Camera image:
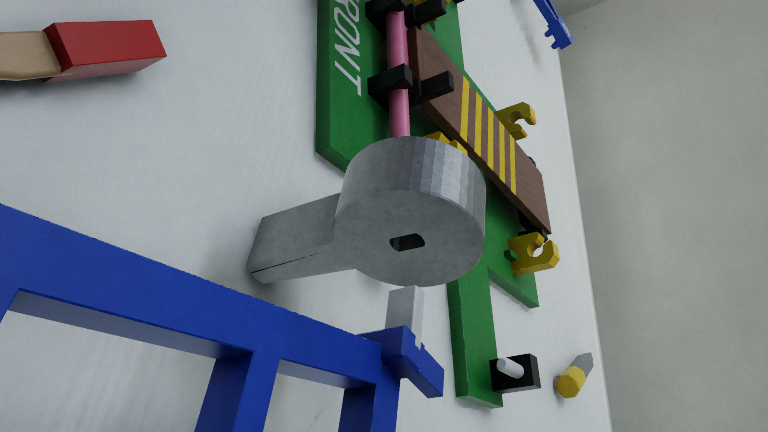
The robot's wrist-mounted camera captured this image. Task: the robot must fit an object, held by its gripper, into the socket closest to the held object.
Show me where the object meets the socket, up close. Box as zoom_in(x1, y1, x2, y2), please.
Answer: zoom_in(320, 220, 530, 430)
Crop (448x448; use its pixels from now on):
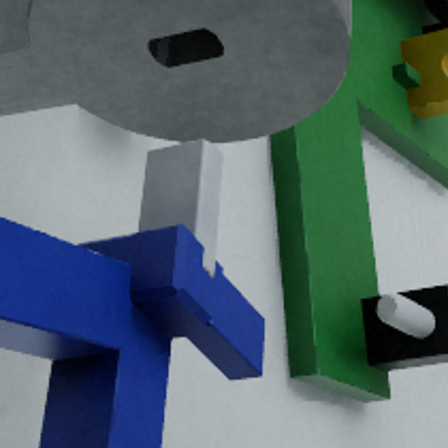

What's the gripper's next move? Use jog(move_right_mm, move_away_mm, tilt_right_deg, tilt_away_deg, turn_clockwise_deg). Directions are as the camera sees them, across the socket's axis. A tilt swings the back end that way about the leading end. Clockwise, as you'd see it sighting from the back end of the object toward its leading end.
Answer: jog(-2.0, 1.5, -1, -2, 2)
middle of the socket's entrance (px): [185, 48]
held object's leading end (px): [185, 155]
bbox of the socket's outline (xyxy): [148, 28, 223, 67]
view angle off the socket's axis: 50.3°
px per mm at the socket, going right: 6.8
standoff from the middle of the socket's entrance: 20.1 mm
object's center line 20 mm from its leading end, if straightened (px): [168, 283]
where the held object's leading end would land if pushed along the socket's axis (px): [199, 43]
